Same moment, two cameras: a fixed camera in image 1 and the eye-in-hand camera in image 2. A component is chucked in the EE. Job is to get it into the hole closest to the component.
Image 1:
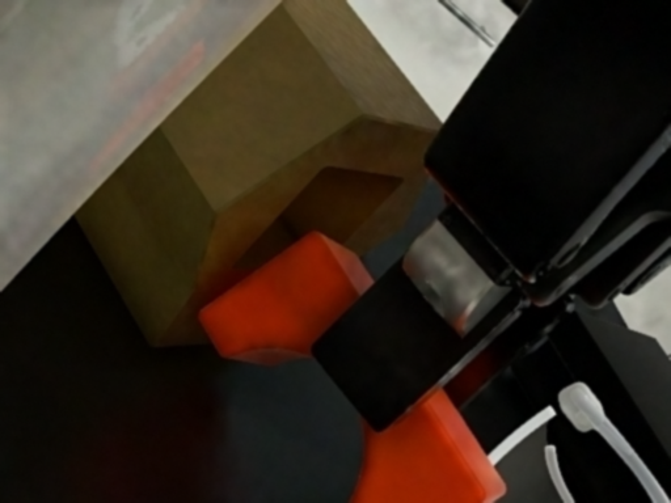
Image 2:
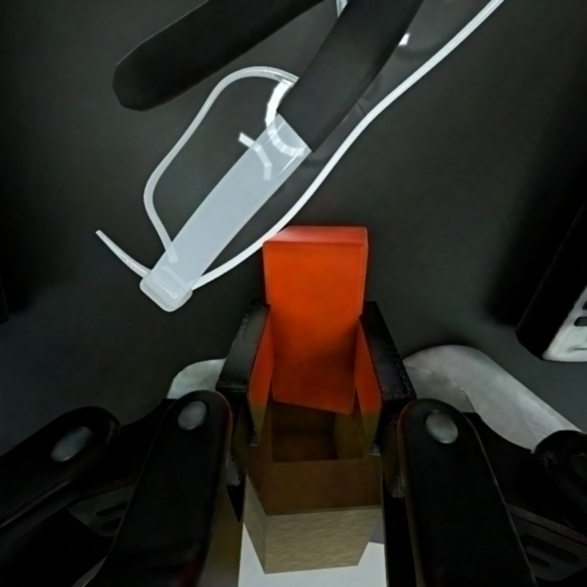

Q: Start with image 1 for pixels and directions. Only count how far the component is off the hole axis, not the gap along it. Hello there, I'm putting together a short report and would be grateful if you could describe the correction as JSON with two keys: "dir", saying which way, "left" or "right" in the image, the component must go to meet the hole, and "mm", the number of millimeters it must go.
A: {"dir": "right", "mm": 14.1}
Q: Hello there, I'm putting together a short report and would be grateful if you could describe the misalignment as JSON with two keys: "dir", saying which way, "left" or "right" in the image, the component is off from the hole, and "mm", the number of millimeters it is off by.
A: {"dir": "left", "mm": 14.1}
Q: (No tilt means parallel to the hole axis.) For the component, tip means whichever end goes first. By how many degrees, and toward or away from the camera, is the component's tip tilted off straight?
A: 6 degrees, toward the camera.
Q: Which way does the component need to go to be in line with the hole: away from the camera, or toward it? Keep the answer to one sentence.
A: It needs to go toward the camera.
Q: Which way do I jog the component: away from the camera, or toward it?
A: toward
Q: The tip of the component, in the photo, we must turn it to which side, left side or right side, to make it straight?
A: left
